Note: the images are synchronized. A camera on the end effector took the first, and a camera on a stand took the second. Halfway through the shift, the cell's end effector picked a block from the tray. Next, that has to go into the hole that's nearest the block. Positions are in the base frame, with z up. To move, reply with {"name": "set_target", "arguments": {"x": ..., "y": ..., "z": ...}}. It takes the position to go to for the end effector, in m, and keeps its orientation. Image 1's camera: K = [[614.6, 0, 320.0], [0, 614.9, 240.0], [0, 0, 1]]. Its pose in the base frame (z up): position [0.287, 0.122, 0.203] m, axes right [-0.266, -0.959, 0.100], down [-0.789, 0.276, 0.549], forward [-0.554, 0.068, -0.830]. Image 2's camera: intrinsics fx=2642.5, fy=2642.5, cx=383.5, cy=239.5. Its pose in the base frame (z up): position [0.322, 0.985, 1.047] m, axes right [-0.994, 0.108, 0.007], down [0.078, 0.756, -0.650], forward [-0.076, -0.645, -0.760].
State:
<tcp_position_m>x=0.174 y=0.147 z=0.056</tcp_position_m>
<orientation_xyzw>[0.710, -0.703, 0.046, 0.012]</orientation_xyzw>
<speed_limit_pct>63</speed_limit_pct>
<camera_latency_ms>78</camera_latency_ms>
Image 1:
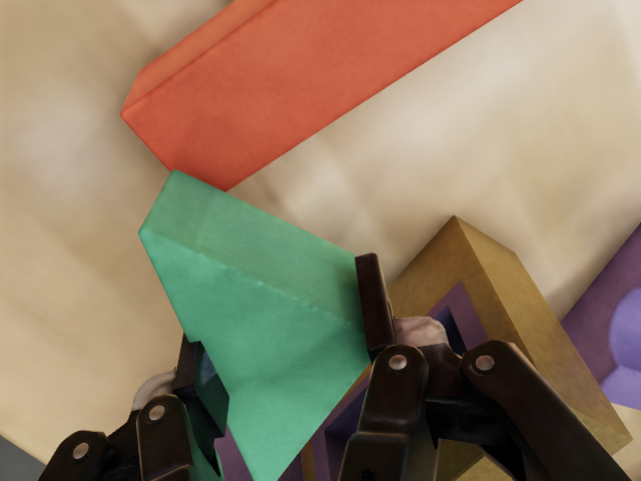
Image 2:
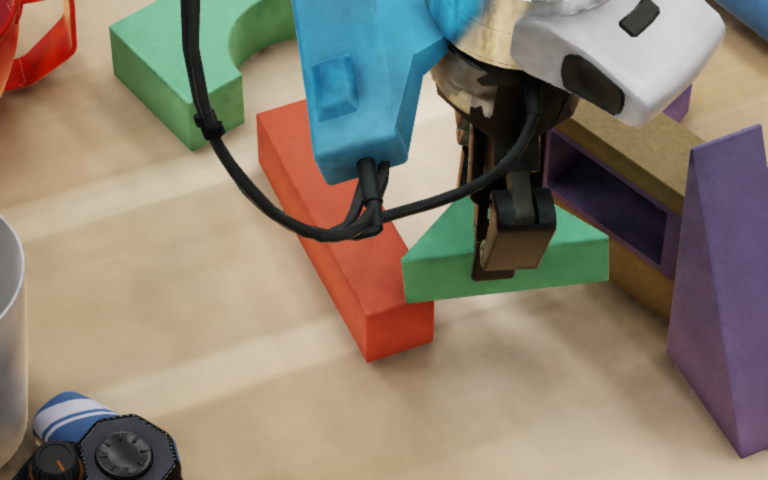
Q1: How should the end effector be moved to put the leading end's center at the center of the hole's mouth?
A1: {"name": "set_target", "arguments": {"x": 0.142, "y": 0.129, "z": 0.049}}
